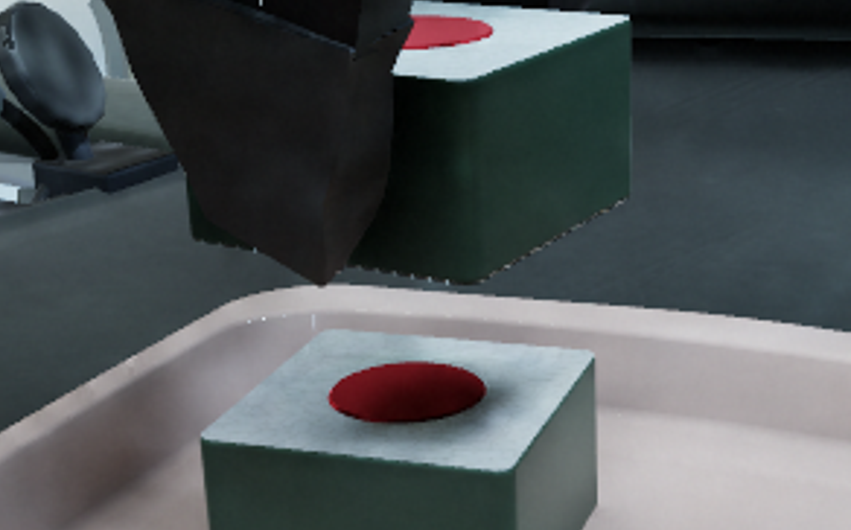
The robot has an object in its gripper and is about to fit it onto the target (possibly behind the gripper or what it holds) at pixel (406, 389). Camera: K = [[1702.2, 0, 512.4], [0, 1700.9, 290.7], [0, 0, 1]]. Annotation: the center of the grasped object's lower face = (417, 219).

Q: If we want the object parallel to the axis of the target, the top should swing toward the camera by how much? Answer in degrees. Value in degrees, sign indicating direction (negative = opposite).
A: -0.4
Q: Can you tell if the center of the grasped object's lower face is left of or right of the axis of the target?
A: Right
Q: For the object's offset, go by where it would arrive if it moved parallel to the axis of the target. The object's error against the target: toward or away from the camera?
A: Toward
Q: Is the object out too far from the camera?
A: No
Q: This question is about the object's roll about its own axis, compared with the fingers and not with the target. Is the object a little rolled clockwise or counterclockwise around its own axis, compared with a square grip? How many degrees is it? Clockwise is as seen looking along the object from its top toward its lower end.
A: Clockwise, 7.2°
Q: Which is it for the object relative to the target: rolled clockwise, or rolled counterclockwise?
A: Clockwise
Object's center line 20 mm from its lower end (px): (409, 43)
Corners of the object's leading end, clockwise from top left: (183, 242), (373, 163), (637, 197), (473, 291)
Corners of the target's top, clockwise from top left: (190, 436), (324, 324), (600, 347), (510, 470)
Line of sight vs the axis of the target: 67.9°
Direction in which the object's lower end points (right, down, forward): [0.03, 0.94, 0.33]
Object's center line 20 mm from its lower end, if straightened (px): (408, 43)
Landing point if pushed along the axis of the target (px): (426, 394)
